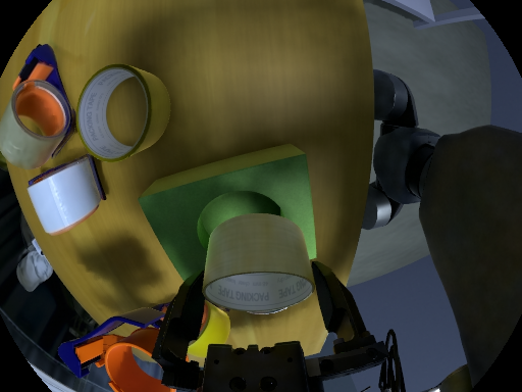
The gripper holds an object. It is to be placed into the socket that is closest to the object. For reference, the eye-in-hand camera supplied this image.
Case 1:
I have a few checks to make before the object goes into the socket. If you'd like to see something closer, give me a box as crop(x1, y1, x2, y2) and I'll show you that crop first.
crop(160, 140, 380, 360)
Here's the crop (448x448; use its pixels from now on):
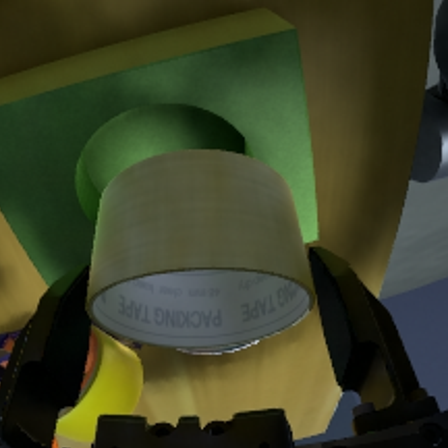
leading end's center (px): x=197, y=216
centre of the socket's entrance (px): x=167, y=188
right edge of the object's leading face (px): x=292, y=209
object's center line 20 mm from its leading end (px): x=198, y=258
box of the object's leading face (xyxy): [100, 148, 293, 262]
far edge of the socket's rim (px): x=176, y=253
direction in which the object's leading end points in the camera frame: [-0.05, -0.64, 0.76]
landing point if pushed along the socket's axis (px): x=193, y=192
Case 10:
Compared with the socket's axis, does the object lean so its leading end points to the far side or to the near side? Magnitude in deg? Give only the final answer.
16 degrees to the near side
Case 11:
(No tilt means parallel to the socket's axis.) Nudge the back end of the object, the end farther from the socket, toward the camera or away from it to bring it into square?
Toward the camera
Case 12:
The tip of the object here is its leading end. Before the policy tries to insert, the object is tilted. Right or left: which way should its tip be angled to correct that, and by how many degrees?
Left, 5 degrees
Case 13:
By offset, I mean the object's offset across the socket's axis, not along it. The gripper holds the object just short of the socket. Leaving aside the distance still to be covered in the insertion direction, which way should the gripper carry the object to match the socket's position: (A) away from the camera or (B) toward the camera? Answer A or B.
B
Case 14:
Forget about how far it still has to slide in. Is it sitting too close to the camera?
No
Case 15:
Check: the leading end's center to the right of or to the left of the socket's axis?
right
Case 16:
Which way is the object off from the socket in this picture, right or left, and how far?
Right, 11 mm
